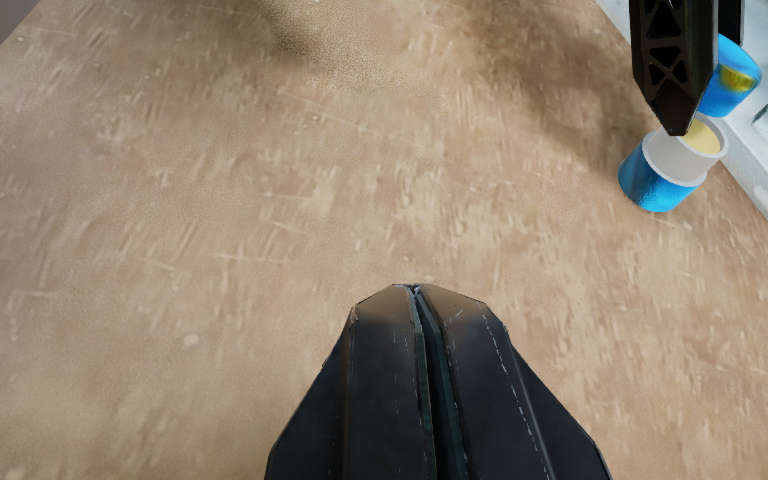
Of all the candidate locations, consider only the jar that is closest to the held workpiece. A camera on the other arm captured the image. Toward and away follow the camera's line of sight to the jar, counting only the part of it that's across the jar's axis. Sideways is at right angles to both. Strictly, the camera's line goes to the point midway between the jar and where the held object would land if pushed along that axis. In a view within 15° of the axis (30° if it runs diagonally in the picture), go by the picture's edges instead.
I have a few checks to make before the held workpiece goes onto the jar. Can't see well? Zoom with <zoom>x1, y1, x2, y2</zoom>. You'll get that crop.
<zoom>558, 20, 768, 230</zoom>
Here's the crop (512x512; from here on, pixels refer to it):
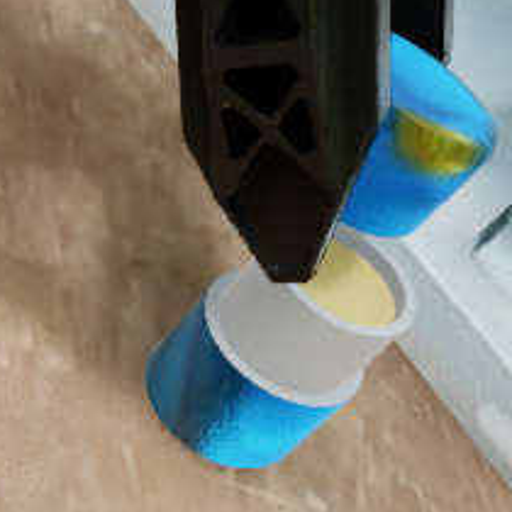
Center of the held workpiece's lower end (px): (331, 171)
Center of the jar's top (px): (345, 275)
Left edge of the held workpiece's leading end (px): (253, 109)
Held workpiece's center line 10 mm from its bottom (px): (375, 124)
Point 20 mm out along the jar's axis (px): (426, 194)
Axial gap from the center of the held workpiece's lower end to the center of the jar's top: 12.2 mm
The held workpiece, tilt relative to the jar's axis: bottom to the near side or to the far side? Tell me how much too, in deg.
11° to the near side
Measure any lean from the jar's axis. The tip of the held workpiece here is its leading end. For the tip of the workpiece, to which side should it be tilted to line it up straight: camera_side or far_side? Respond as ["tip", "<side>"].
["tip", "far_side"]
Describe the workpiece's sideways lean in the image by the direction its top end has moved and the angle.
Right, 2°
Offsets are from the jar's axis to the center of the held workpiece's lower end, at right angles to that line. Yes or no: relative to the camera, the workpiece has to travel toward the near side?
Yes
